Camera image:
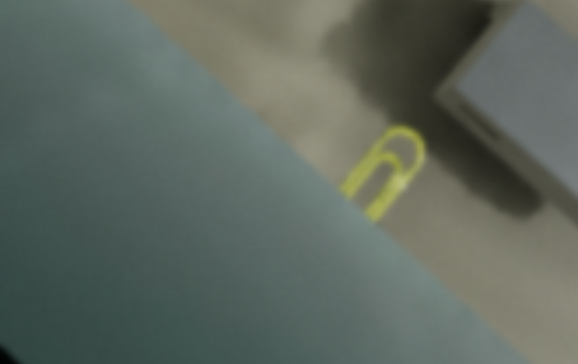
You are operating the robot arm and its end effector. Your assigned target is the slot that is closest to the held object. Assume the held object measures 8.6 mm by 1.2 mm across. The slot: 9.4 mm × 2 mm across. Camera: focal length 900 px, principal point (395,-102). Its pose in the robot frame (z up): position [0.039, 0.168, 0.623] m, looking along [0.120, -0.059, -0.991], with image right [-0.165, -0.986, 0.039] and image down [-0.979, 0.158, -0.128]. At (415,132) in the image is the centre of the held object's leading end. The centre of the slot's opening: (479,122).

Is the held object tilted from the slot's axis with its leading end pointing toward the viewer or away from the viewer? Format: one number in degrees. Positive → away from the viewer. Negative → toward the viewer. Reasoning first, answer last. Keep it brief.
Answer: If it were straight, the held object would be seen about 80° from end-on
It's seen about 87° from end-on
Its rear end leans 87 - 80 = 7° away from the viewer, so its leading end points toward the viewer
=> -7

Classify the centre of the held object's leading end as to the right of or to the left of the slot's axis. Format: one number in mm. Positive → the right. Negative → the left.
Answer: -7.7

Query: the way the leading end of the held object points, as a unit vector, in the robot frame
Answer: [0.63, -0.77, -0.11]

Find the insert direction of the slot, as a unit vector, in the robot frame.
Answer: [0.61, -0.76, -0.22]

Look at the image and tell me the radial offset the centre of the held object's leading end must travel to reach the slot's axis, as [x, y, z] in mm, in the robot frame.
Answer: [-5.3, -5.1, 2.6]
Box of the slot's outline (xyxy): [459, 105, 499, 140]
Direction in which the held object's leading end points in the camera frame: [0.65, -0.72, 0.23]
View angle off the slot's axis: 78°
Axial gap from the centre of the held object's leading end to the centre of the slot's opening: 8.4 mm
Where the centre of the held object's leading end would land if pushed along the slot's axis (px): (445,96)
